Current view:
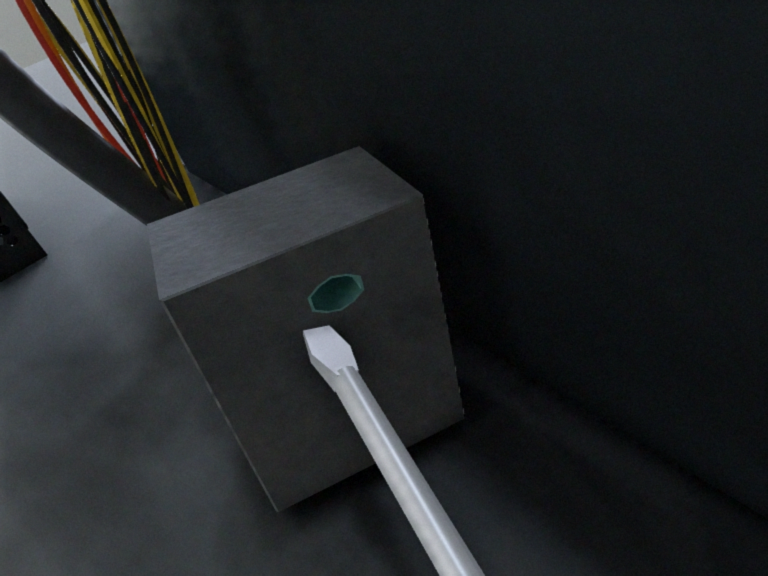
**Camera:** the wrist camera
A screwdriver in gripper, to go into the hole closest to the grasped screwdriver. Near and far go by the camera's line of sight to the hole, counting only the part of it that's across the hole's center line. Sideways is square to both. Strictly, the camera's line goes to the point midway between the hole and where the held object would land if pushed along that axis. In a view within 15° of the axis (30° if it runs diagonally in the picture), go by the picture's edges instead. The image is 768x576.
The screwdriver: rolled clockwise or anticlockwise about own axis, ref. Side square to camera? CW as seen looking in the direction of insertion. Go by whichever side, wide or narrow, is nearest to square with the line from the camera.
clockwise
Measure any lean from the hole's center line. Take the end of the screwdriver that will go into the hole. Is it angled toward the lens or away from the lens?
Toward the lens
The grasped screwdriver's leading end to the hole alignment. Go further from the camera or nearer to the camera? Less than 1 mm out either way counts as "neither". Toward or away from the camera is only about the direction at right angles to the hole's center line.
nearer
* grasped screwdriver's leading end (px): (316, 329)
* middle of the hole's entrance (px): (336, 293)
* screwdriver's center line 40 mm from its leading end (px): (422, 508)
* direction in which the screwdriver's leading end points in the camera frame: [-0.45, -0.58, 0.68]
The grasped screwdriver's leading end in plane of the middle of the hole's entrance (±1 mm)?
yes
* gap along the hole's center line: 1 mm
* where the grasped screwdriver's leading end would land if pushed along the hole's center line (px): (315, 327)
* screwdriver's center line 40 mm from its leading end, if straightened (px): (405, 488)
